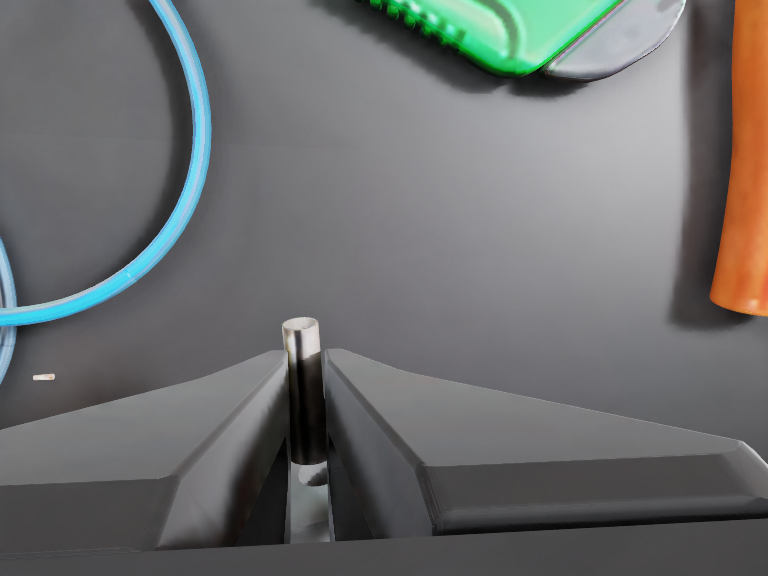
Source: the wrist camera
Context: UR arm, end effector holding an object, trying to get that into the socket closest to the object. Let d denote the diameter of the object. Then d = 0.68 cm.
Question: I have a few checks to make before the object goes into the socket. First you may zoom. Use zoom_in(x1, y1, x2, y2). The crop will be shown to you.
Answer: zoom_in(110, 206, 480, 576)
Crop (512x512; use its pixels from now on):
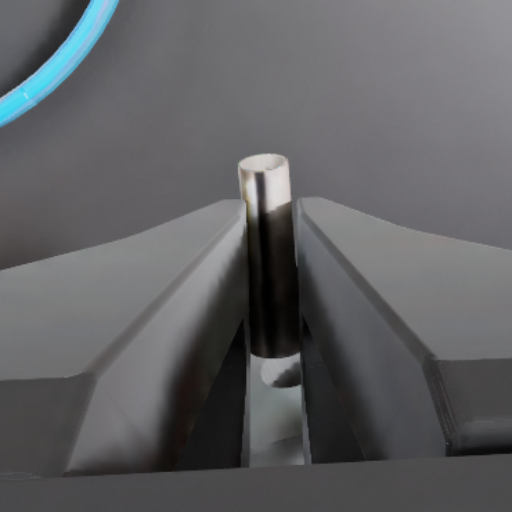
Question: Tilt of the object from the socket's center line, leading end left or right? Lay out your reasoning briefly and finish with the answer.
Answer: Leading end at [278, 341]
20 mm back along its center line: [263, 168]
If it were straight, that would be at [212, 185]
The difference has a component of 54.2 px right
At about 10.01 px/mm, that's 54.2 / 10.01 = 5.4 mm
Its back end leans asin(5.4 / 20) = 16° that way, so its leading end points left
Final answer: left
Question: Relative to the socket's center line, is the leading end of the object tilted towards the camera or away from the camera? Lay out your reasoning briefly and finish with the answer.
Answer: If it were straight, the object would be seen about 57° from end-on
It's seen about 60° from end-on
Its back end leans 60 - 57 = 3° away from the camera, so its leading end points towards the camera
Final answer: towards
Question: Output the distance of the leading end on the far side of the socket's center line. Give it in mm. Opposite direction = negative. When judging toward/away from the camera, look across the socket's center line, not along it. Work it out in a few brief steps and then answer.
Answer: Leading end at [278, 341], socket at [297, 361]
Gap along the axis ≈ 7.7 mm
Pushed straight in, it lands at [300, 396]
Its miss has a component of 32.9 px towards the camera
Scale that way ≈ 5.19 px/mm
Offset = 32.9 / 5.19 = 6.3 mm
Final answer: -6.3
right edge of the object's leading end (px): [309, 335]
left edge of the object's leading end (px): [246, 347]
